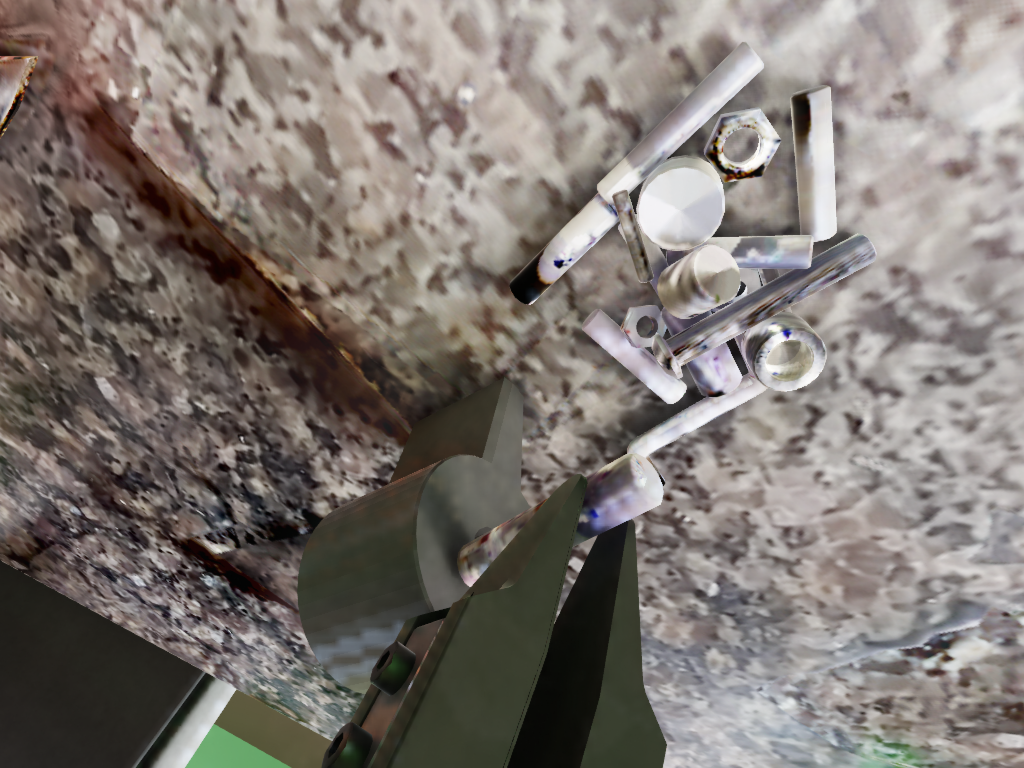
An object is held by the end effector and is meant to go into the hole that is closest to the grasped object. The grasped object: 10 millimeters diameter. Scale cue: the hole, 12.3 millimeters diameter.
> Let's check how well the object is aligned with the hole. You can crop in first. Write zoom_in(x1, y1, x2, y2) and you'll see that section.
zoom_in(380, 500, 530, 650)
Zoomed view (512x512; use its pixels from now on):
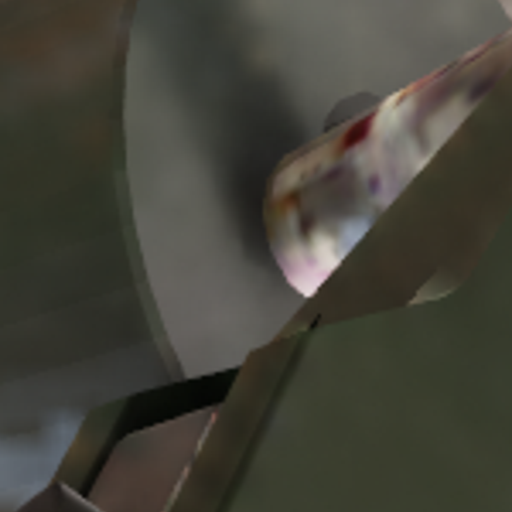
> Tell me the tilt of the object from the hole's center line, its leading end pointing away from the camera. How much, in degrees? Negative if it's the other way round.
6
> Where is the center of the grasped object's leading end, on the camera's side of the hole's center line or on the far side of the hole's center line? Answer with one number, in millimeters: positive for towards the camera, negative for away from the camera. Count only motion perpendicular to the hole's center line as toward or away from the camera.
10
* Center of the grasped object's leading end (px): (318, 232)
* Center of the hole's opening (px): (380, 183)
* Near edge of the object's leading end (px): (261, 252)
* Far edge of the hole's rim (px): (432, 167)
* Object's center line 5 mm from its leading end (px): (372, 204)
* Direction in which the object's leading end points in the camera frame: [-0.69, 0.51, 0.52]
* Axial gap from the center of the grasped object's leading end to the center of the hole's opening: 2 mm
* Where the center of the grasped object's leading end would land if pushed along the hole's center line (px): (298, 239)
